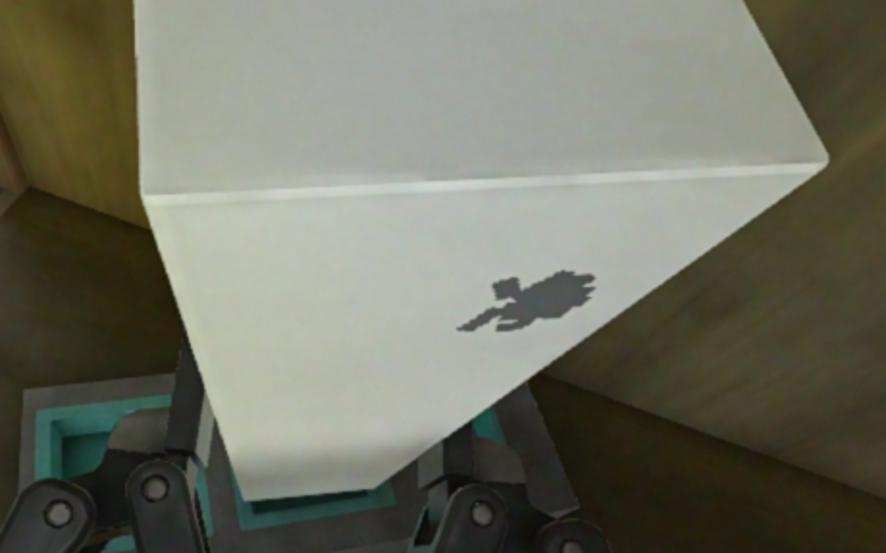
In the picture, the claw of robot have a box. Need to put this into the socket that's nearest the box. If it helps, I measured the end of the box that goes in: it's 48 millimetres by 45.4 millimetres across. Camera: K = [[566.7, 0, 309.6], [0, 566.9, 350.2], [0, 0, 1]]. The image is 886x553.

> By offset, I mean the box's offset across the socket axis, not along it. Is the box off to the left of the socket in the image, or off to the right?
It's off to the left.
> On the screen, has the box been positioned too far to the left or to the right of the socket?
It has been positioned too far to the left.
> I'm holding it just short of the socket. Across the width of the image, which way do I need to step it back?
To the right.
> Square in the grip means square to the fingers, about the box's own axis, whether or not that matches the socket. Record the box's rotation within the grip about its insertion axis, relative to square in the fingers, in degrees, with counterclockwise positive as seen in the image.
+10°
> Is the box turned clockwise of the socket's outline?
Yes.
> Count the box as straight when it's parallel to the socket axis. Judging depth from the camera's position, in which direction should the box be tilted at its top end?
Away from the camera's position
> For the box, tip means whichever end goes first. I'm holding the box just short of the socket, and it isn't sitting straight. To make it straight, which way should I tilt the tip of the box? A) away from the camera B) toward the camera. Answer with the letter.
B
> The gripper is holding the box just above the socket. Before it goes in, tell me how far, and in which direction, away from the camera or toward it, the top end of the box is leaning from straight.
10 degrees, toward the camera
